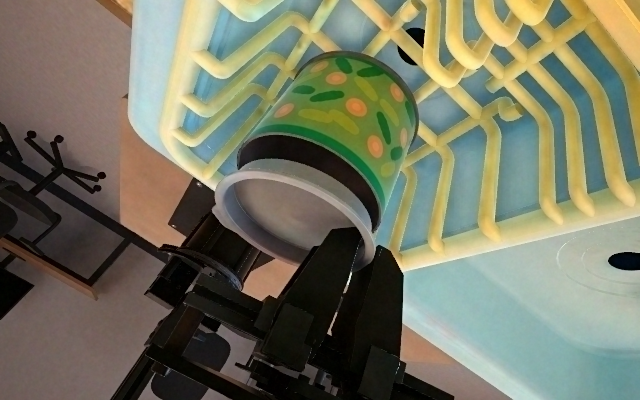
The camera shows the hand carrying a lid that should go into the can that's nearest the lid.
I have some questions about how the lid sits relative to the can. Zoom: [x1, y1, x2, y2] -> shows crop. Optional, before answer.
[160, 50, 430, 320]
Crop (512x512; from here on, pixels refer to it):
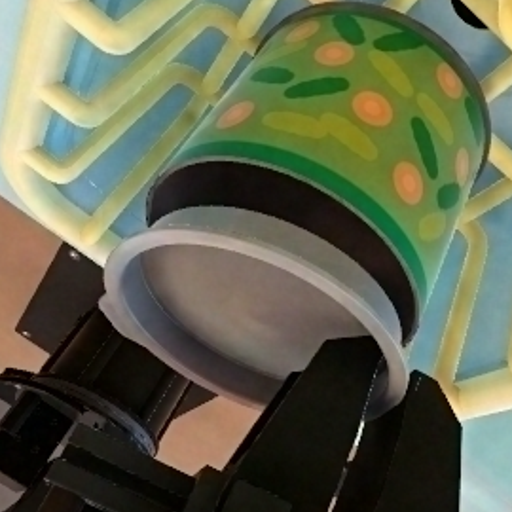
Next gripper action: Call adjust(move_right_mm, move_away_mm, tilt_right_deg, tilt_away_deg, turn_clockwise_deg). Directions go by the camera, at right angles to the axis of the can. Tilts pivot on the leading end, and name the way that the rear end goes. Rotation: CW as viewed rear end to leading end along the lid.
adjust(-1.5, -3.8, -4, 1, 0)
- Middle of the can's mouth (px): (276, 274)
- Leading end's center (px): (267, 304)
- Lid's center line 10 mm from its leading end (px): (250, 342)
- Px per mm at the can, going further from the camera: 2.5
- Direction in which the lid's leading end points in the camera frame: [0.33, -0.76, 0.56]
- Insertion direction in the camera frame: [0.40, -0.73, 0.55]
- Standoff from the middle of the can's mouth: 5 mm
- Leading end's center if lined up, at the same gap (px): (266, 293)
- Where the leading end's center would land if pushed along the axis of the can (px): (278, 286)
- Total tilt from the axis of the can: 4°
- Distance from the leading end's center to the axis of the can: 4 mm
